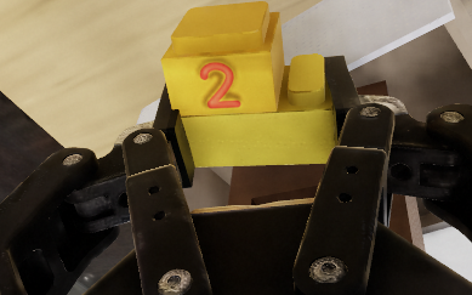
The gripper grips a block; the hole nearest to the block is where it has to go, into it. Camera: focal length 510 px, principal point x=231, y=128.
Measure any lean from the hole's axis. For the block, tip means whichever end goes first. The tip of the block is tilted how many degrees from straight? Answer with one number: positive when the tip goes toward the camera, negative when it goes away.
+6°
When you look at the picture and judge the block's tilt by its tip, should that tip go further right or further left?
The tip should go further right.
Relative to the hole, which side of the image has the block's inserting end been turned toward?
Left
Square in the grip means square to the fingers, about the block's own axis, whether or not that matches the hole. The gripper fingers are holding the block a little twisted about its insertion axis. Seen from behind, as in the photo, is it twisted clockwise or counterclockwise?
Clockwise
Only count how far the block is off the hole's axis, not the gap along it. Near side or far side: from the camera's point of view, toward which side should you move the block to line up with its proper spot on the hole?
Near side
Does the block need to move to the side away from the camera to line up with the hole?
No
